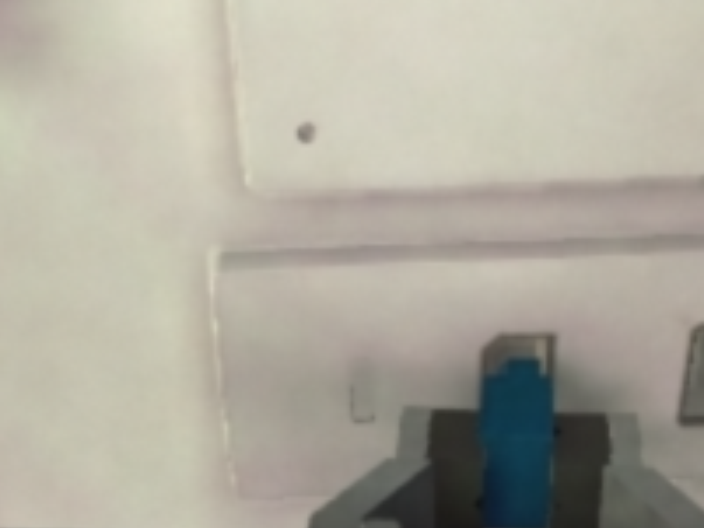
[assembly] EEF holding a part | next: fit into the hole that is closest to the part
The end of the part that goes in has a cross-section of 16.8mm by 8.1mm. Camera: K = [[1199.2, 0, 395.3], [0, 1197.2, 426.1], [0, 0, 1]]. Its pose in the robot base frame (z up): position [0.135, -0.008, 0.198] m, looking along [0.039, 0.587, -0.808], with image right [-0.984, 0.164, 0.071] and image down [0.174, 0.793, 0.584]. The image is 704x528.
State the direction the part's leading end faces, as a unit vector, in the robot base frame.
[-0.17, 0.02, -0.99]

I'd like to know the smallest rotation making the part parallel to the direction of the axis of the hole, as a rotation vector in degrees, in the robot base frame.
[-1, -10, 0]

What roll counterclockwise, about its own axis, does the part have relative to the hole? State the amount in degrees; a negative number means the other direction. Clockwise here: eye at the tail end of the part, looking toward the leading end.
+3

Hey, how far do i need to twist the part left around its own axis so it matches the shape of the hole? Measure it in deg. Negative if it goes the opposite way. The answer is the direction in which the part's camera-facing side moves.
-3

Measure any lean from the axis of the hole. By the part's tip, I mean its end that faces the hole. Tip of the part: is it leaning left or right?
Right.
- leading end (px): (519, 396)
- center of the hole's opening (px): (515, 385)
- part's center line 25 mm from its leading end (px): (516, 481)
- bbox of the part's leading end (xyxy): [497, 358, 541, 433]
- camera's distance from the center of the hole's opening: 22.4 cm
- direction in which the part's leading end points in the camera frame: [0.10, -0.59, 0.80]
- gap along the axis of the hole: 3.5 mm
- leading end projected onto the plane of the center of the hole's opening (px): (516, 385)
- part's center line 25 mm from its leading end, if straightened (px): (542, 480)
